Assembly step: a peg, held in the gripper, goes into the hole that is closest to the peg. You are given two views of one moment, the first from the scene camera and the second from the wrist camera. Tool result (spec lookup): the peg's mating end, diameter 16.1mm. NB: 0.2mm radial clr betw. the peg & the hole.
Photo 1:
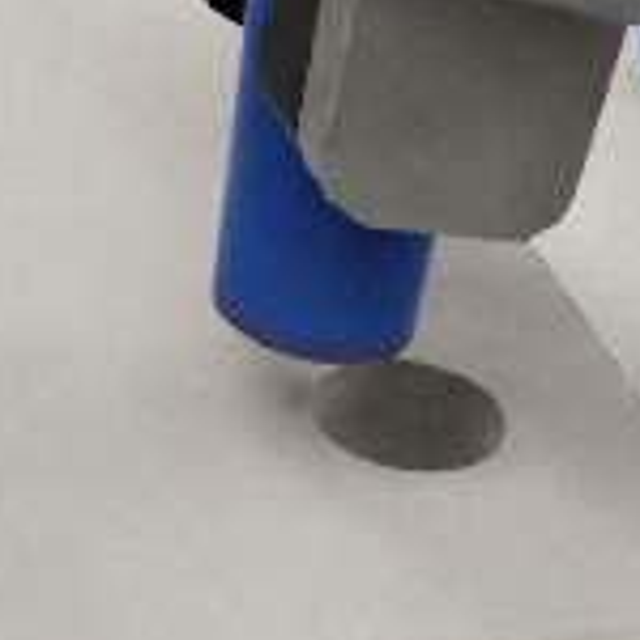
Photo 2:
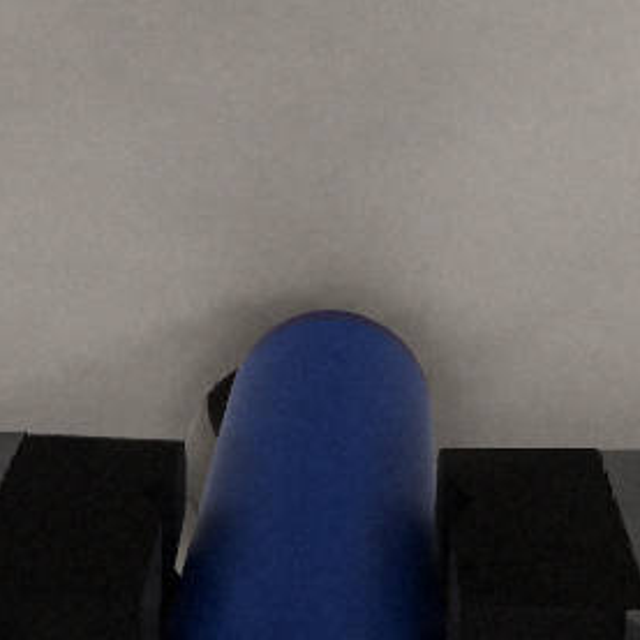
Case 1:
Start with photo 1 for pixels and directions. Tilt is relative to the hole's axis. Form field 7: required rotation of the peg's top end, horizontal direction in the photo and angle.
Left, 3°

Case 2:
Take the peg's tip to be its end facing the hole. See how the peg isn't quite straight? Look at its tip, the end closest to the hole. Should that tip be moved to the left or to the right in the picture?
Right

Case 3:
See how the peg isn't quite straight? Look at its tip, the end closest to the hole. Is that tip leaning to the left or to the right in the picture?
Left

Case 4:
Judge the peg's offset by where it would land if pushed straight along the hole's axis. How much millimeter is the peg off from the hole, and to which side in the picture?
8.5 mm to the left
